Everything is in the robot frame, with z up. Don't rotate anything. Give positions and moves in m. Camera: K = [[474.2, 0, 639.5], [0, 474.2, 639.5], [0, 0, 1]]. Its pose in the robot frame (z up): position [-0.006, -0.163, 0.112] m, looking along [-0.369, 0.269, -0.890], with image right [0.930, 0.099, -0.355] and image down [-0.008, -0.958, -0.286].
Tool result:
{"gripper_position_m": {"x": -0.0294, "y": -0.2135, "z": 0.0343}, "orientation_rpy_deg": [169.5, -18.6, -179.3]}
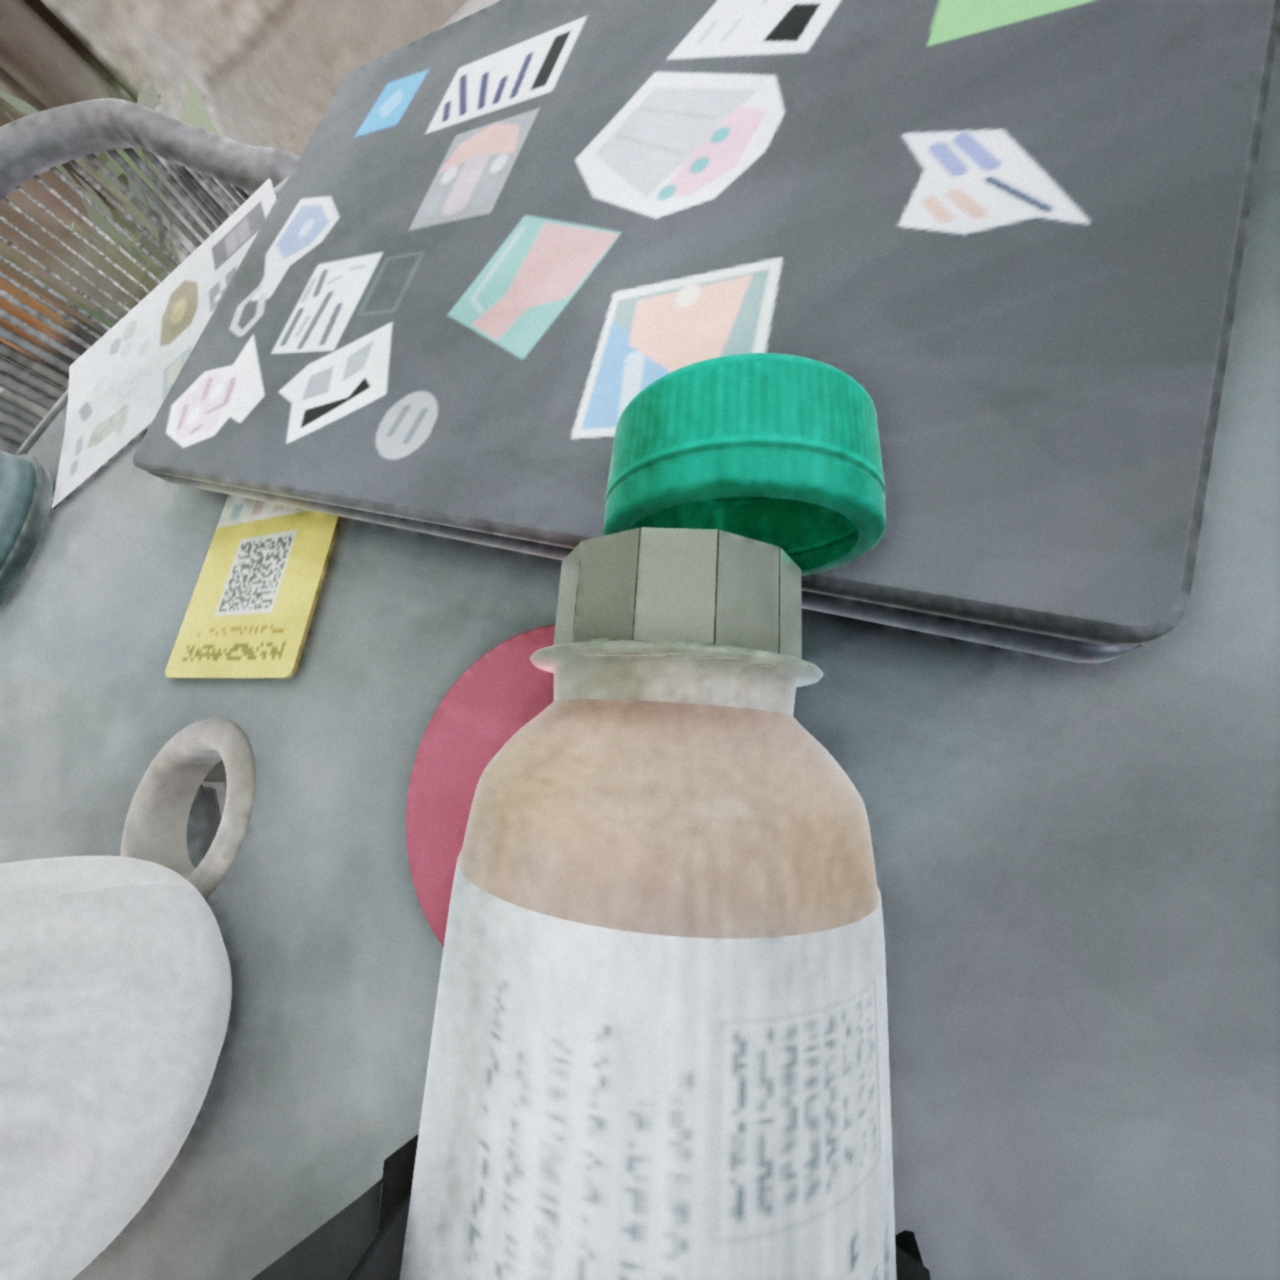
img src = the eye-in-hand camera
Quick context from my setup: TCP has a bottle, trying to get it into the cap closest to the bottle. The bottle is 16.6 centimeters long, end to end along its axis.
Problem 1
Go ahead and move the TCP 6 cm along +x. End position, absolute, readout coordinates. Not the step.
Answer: {"x": 0.0306, "y": -0.2135, "z": 0.0343}
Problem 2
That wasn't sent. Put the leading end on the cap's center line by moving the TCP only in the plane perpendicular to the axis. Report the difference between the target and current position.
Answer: {"x": 0.0081, "y": 0.0004, "z": -0.0028}
